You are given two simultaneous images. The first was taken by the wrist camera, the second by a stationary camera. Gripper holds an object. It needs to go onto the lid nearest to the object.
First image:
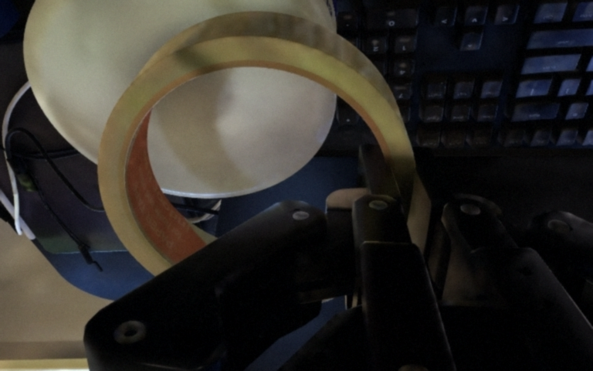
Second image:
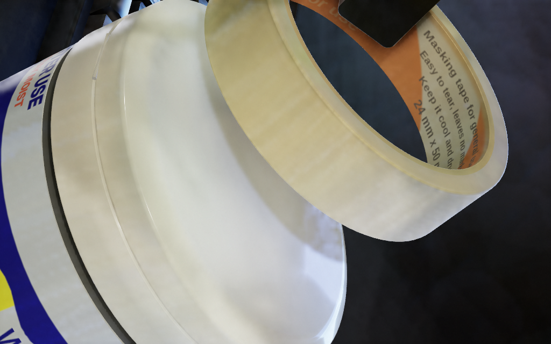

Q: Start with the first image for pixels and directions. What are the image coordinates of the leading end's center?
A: [263, 154]
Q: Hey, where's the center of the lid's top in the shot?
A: [181, 105]
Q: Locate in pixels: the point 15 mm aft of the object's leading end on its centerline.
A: [260, 177]
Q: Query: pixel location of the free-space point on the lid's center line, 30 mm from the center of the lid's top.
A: [162, 168]
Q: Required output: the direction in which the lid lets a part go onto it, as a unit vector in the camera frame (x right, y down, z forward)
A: [0.05, -0.74, 0.67]
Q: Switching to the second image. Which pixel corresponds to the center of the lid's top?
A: [259, 168]
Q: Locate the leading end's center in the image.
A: [331, 103]
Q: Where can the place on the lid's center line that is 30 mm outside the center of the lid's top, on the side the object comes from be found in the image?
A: [353, 129]
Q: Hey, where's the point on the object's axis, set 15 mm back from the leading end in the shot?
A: [366, 73]
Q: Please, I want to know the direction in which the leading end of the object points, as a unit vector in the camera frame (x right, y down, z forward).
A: [-0.64, 0.54, 0.55]
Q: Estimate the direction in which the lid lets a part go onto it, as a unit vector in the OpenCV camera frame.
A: [-0.83, 0.34, 0.44]
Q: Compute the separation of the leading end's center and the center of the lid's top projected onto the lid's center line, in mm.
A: 15
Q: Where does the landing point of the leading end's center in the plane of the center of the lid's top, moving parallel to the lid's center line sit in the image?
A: [288, 122]
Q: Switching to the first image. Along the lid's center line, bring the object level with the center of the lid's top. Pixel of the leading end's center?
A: [267, 124]
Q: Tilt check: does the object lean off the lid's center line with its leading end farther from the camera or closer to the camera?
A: farther
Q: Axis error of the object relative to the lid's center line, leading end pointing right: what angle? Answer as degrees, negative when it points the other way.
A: 3
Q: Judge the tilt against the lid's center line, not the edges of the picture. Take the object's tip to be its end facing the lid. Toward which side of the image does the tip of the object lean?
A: Right
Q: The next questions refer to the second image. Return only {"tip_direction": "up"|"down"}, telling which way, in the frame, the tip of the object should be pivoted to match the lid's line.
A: {"tip_direction": "up"}
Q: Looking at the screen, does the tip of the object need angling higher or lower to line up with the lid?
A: Higher
